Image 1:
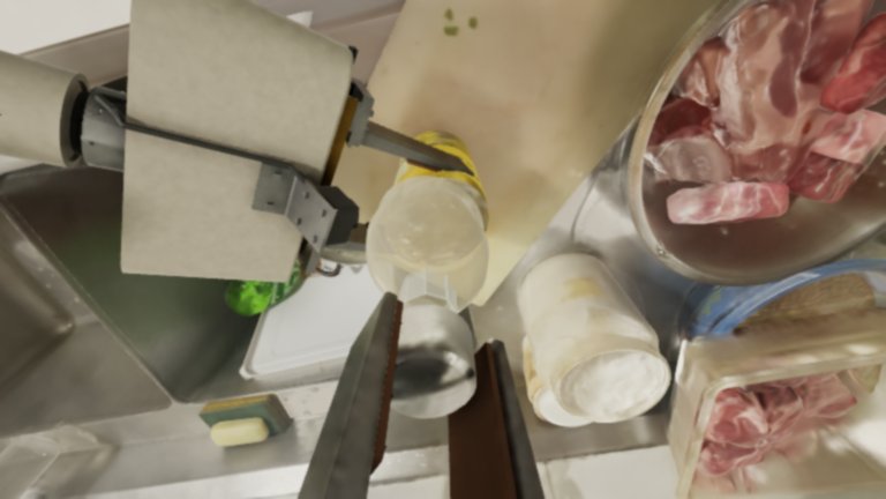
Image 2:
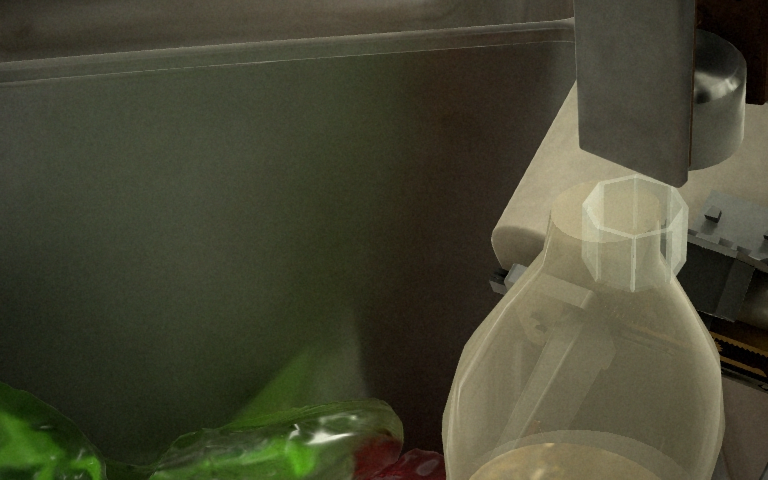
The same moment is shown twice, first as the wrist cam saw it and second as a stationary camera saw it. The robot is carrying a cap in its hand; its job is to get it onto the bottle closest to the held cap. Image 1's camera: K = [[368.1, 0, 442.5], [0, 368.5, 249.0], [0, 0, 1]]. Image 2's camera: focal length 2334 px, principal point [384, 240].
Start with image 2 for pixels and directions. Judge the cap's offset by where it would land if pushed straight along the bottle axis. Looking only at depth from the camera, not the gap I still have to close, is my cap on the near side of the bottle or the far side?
It's on the near side.
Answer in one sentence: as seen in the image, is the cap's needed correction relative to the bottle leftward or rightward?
Its needed correction is leftward.
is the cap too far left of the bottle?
no
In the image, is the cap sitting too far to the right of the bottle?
Yes
